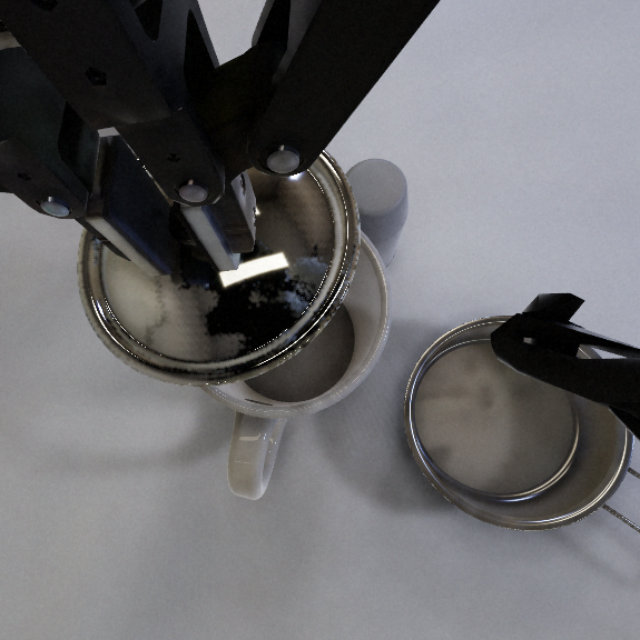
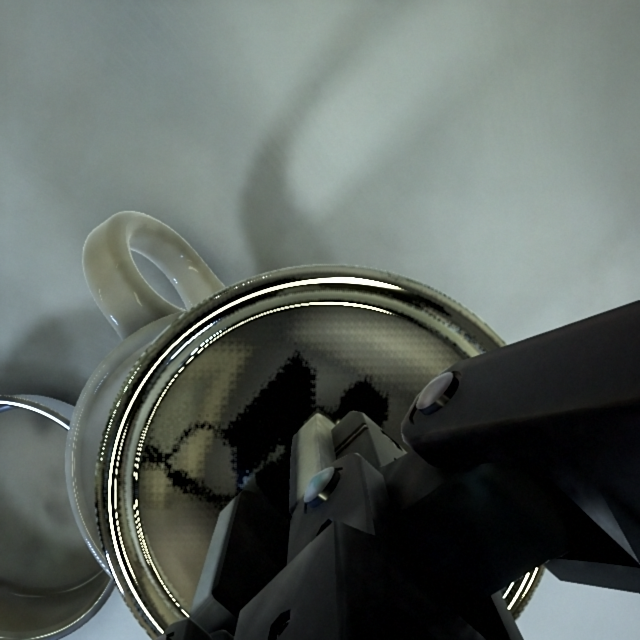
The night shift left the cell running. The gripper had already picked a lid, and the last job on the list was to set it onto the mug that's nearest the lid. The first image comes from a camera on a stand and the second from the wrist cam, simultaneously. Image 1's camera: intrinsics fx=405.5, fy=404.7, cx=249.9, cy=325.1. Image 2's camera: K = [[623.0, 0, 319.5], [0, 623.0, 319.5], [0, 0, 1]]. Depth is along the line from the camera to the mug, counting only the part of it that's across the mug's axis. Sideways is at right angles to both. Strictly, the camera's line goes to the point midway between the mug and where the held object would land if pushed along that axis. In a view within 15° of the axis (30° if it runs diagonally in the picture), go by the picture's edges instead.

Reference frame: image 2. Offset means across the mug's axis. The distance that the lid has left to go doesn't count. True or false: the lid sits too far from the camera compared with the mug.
False

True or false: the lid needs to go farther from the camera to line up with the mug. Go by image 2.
True

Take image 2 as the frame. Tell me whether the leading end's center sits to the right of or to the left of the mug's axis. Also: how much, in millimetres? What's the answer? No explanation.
23.4 mm right

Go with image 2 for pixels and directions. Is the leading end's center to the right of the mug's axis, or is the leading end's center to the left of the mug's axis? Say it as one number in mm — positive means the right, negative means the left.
+23.4

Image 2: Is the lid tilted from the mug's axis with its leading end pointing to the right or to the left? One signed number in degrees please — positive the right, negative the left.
-6

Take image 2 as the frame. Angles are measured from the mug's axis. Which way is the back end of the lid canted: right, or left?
It's canted right.
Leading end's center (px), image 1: [211, 242]
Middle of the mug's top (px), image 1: [274, 302]
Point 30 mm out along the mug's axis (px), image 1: [264, 278]
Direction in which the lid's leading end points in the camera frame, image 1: [0.22, 0.25, 0.94]
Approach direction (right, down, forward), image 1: [0.15, 0.17, 0.97]
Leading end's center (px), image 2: [329, 493]
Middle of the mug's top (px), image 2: [224, 475]
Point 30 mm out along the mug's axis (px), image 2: [186, 528]
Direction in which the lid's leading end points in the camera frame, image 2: [-0.02, -0.10, 0.99]
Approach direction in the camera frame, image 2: [0.09, -0.09, 0.99]
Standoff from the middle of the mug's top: 15.1 mm
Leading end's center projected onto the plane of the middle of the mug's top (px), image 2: [334, 470]
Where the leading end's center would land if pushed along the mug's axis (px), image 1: [221, 257]

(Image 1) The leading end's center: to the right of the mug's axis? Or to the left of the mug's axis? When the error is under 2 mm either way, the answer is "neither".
Left

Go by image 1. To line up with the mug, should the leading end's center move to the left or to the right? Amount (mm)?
9.0 mm right

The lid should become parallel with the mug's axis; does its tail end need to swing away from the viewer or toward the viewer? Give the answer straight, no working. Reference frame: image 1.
Toward

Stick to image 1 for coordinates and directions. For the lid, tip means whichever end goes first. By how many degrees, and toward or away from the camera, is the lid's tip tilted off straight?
6 degrees, toward the camera.
